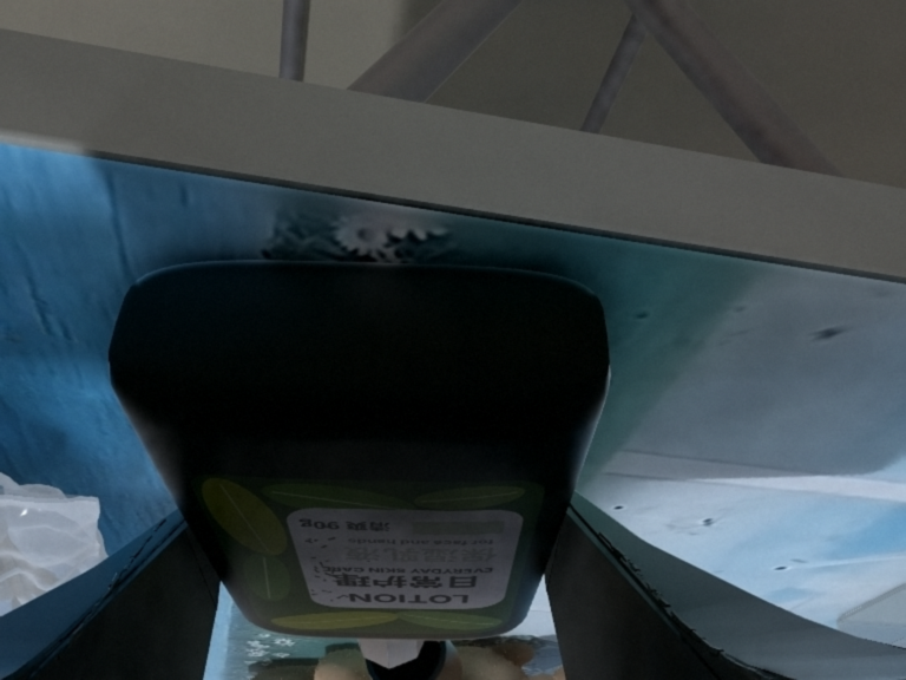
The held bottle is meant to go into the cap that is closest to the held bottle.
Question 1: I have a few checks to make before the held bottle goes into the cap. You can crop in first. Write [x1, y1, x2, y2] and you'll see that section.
[240, 390, 530, 680]
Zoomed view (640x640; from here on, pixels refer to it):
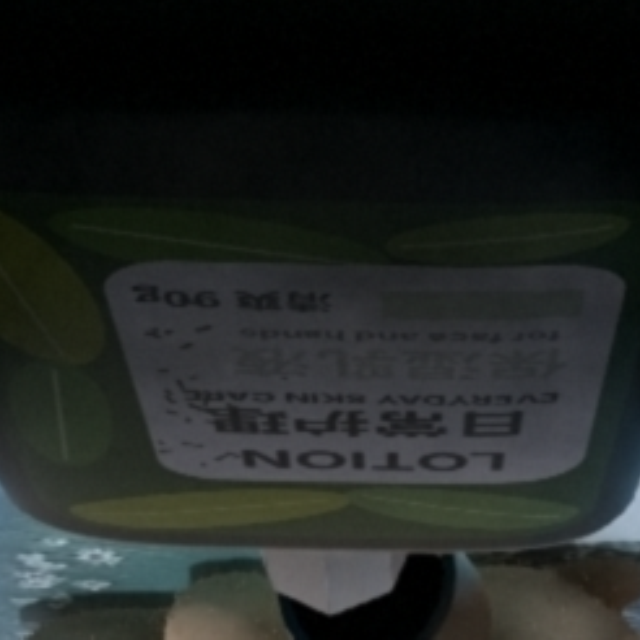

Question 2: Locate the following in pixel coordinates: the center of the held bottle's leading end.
[335, 529]

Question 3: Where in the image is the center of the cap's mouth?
[365, 576]

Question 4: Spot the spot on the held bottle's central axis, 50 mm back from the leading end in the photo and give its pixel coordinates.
[317, 341]

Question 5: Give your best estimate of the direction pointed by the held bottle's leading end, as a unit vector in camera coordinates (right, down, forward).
[-0.03, 0.58, 0.81]

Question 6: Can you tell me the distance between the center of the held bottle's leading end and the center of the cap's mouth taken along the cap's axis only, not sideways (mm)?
27.3 mm

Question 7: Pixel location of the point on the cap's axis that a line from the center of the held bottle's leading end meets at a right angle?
[307, 510]

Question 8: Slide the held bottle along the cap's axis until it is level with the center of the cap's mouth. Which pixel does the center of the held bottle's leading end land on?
[391, 594]

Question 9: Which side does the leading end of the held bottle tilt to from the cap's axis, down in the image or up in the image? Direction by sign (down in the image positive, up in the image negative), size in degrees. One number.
1.6

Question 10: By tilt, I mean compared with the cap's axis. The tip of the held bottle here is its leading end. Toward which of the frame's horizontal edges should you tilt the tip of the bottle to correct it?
Toward the top edge

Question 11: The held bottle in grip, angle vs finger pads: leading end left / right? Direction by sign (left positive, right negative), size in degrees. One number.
0.3

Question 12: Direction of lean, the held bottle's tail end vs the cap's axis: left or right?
Right

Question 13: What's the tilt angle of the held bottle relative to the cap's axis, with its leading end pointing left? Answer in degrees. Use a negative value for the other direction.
11.8

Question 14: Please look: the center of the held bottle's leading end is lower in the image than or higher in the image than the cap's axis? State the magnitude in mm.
Lower, 2.1 mm
